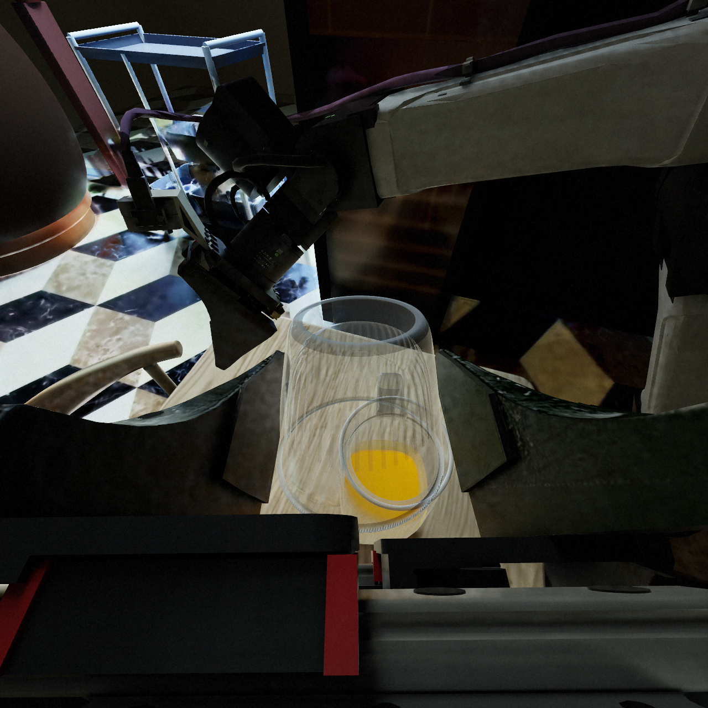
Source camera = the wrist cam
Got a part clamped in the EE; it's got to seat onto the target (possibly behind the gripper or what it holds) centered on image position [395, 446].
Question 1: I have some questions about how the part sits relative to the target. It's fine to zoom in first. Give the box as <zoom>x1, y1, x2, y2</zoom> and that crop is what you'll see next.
<zoom>160, 220, 550, 610</zoom>
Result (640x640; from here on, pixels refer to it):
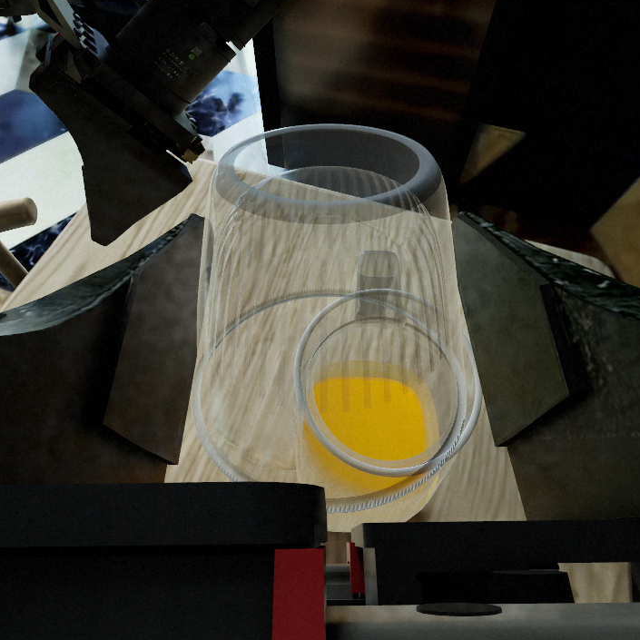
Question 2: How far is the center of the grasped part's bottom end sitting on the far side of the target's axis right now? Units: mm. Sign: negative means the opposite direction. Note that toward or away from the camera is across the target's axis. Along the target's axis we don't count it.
-19
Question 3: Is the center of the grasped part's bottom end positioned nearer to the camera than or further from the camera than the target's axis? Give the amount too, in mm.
Nearer, 19 mm
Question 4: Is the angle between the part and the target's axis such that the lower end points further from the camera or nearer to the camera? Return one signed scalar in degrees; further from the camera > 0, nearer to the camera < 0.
-23
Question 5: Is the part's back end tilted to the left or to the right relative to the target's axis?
Left
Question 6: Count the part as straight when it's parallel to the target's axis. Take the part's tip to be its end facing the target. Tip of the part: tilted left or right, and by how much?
Right by 7°
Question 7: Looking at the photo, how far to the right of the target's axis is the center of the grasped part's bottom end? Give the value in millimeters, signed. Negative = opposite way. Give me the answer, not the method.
-20
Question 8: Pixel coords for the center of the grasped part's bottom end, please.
(328, 377)
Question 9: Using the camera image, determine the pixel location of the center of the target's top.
(387, 370)
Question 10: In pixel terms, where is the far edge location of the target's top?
(401, 289)
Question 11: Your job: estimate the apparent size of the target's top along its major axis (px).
197 px
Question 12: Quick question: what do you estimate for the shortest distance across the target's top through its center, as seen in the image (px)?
181 px
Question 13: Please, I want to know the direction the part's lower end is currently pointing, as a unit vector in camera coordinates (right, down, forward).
[0.02, 0.87, 0.50]
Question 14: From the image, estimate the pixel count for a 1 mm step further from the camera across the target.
2.4
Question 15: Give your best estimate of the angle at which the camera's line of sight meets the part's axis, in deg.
42°
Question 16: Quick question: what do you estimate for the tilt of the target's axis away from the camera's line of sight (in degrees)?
20°
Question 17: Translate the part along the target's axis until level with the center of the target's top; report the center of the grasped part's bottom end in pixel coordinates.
(326, 405)
